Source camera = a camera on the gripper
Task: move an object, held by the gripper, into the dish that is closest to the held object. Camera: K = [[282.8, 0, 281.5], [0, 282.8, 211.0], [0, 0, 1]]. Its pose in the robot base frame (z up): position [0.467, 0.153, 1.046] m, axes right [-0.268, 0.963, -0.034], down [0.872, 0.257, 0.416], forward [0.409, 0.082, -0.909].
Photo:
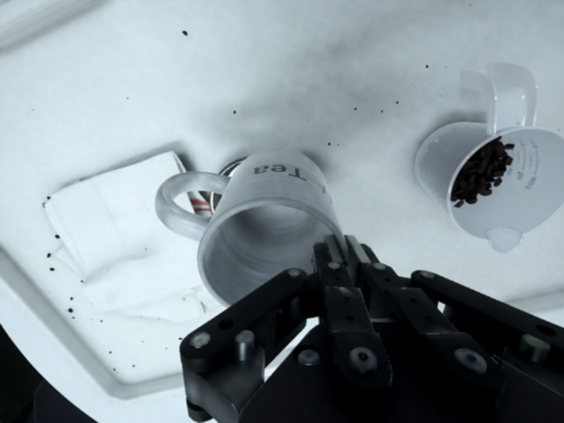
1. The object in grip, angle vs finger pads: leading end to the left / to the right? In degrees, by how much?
0 degrees

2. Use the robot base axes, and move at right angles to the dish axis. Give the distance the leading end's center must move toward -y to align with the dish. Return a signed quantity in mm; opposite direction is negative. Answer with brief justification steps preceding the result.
Move to the right ≈ -13.3 mm, along [-0.07, 1.00, 0.00]
Move away from the viewer ≈ 24.3 mm, along [1.00, 0.07, 0.00]
y: -13.3 × 1.0 + 24.3 × 0.07 = -11.6 mm
Final answer: 11.6

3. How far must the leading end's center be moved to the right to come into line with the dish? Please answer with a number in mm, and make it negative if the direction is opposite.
-13.3

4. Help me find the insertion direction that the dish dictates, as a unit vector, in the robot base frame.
[0.00, 0.00, -1.00]

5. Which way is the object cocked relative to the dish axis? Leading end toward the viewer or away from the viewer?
toward

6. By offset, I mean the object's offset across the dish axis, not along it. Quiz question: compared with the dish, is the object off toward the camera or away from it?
Toward it

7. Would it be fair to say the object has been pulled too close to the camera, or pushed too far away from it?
pulled

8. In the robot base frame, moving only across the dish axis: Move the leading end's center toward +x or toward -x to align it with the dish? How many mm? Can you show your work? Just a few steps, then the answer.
Move to the right ≈ -13.3 mm, along [-0.07, 1.00, 0.00]
Move away from the viewer ≈ 24.3 mm, along [1.00, 0.07, 0.00]
x: -13.3 × -0.07 + 24.3 × 1.0 = 25.2 mm
Final answer: 25.2 mm +x
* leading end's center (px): (278, 195)
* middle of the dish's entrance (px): (260, 206)
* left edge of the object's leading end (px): (229, 186)
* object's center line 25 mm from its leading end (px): (277, 209)
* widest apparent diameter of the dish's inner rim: 95 px
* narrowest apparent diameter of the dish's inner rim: 86 px
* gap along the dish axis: 25.9 mm
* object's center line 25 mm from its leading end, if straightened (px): (276, 208)
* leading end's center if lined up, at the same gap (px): (257, 218)
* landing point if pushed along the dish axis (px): (279, 185)
